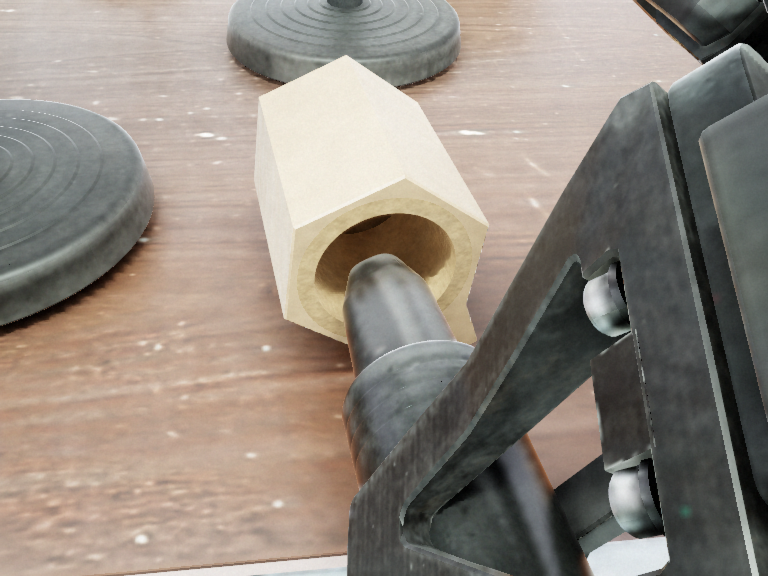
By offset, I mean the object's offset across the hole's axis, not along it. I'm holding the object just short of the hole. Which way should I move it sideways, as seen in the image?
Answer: Right.
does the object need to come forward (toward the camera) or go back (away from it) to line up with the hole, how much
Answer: back, 1.6 mm
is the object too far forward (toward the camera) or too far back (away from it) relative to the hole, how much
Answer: too far forward, 1.6 mm
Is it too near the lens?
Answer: Yes
